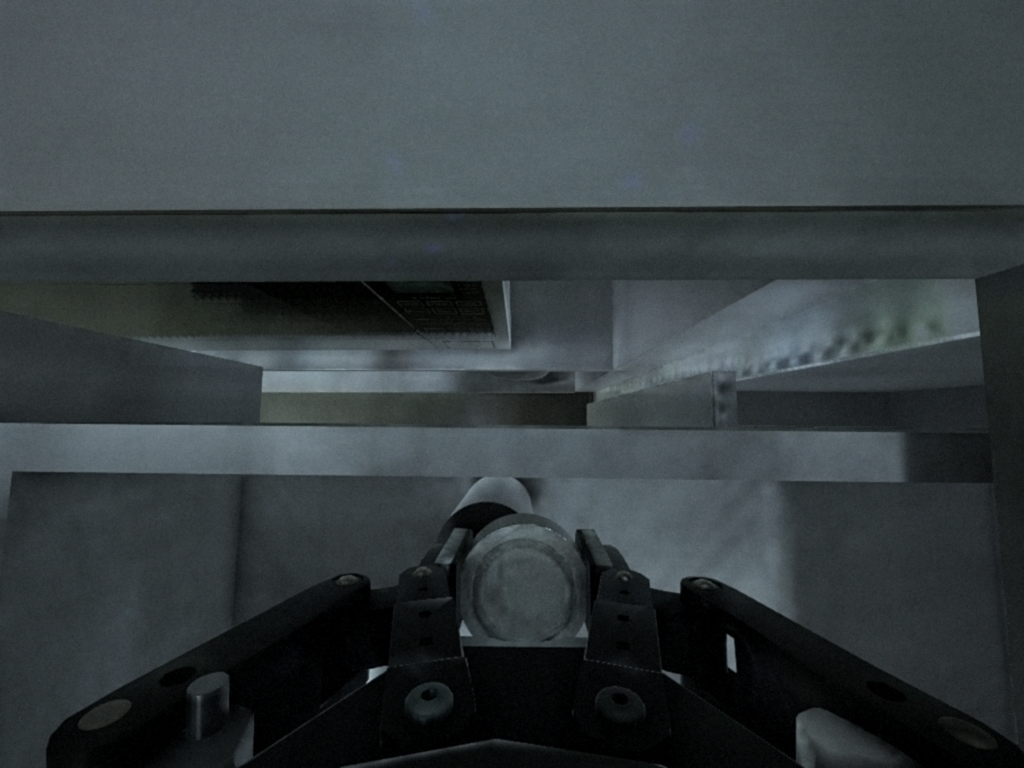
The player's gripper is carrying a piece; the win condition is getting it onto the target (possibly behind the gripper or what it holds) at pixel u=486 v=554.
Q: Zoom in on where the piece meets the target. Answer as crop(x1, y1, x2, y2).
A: crop(410, 430, 680, 700)
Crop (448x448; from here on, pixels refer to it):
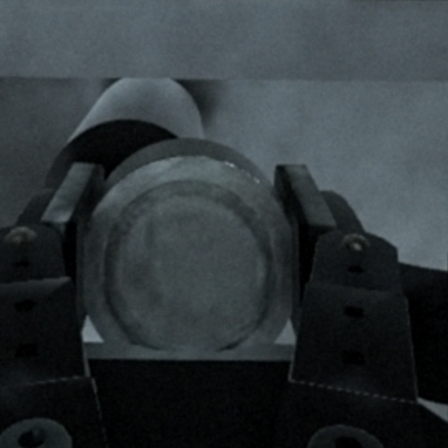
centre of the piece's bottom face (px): (187, 240)
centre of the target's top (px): (126, 206)
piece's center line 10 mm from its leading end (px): (188, 262)
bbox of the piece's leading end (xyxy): [87, 138, 288, 343]
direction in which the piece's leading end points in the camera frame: [0.01, 0.04, 1.00]
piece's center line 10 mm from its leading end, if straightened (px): (188, 259)
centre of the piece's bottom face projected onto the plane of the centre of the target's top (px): (187, 202)
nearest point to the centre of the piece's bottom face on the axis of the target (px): (116, 244)
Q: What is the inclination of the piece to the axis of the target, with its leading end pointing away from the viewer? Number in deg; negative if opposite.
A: -3
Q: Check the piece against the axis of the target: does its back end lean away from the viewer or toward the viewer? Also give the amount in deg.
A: away, 3°
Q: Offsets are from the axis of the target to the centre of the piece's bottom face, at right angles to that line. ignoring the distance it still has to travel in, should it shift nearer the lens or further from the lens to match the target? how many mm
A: further from the lens, 2.5 mm
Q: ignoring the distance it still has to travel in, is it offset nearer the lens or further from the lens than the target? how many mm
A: nearer the lens, 2.5 mm
